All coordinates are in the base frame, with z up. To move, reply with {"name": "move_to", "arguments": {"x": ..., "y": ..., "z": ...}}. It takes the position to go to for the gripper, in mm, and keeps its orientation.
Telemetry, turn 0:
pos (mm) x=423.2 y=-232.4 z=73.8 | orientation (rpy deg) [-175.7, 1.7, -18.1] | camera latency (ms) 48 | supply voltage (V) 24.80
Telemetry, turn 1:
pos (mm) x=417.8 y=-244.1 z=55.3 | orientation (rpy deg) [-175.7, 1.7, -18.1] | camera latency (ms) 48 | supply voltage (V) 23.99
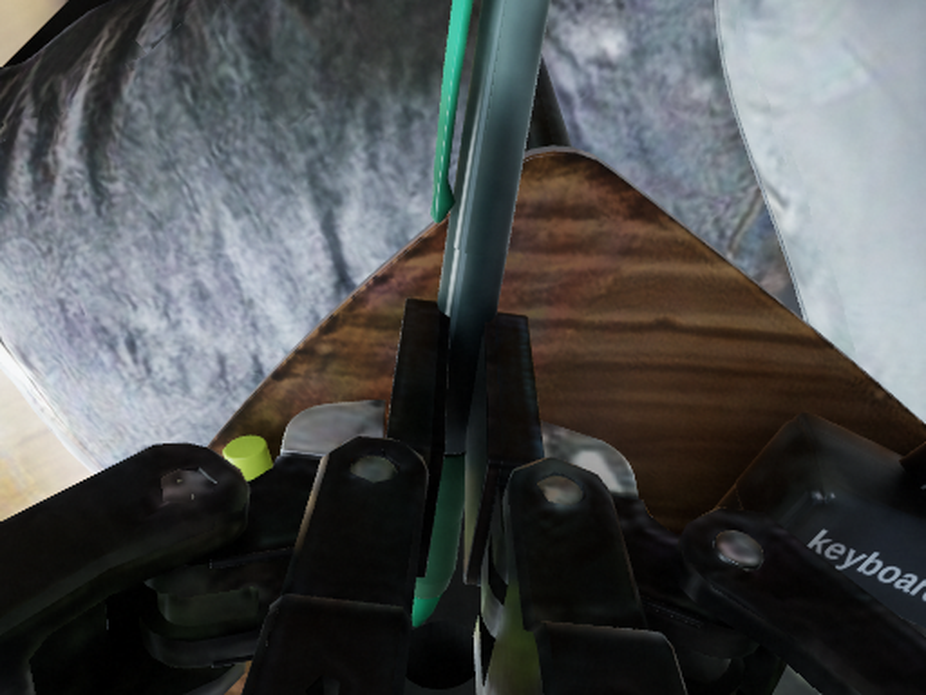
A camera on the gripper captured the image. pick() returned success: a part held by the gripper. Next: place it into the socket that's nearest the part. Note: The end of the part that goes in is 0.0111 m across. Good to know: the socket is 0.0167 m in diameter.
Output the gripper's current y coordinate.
-244.1 mm

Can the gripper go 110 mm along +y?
{"name": "move_to", "arguments": {"x": 417.8, "y": -134.1, "z": 55.3}}

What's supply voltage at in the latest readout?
23.99 V

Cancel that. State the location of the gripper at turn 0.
x=423.2 y=-232.4 z=73.8
